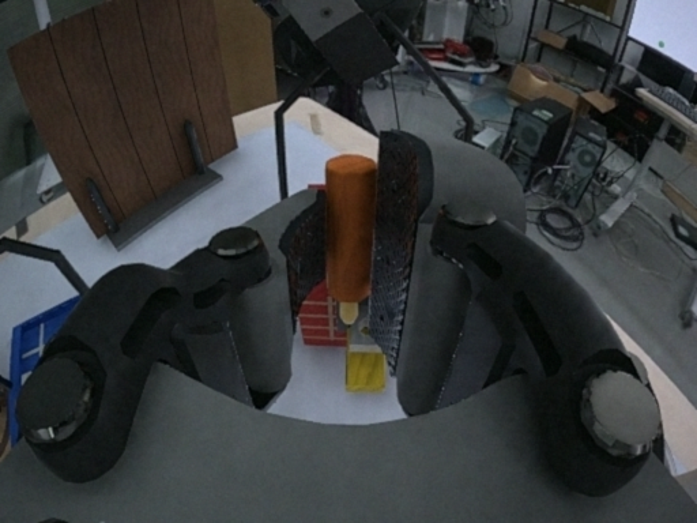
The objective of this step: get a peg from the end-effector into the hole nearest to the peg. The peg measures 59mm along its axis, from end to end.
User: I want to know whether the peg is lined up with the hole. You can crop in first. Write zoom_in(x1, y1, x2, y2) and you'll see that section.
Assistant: zoom_in(240, 220, 460, 440)
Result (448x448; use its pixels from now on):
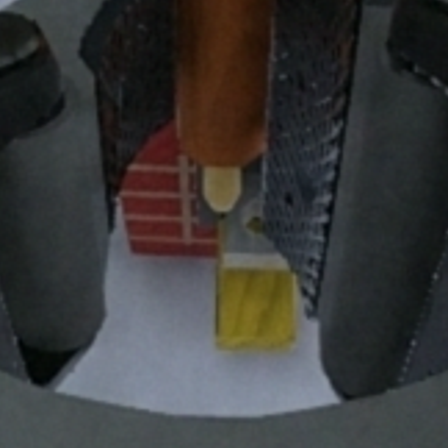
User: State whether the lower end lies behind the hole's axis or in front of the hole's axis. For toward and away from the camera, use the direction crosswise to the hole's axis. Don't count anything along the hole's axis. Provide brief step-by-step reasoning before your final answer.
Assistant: Lower end at [221, 205], hole at [261, 218]
Gap along the axis ≈ 28.0 mm
Pushed straight in, it lands at [219, 272]
Its miss has a component of 57.3 px toward the viewer
Scale that way ≈ 4.16 px/mm
Offset = 57.3 / 4.16 = 13.8 mm
Answer: In front
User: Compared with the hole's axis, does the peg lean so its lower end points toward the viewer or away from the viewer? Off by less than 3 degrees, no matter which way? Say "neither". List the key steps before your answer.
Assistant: Lower end at [221, 205]
30 mm back along its center line: [223, 68]
If it were straight, that would be at [223, 97]
The difference has a component of 31.5 px away from the viewer
At about 5.39 px/mm, that's 31.5 / 5.39 = 5.8 mm
Its upper end leans asin(5.8 / 30) = 11° that way, so its lower end points toward the viewer
Answer: Toward
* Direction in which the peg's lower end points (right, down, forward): [-0.01, 0.78, 0.62]
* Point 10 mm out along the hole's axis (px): [264, 194]
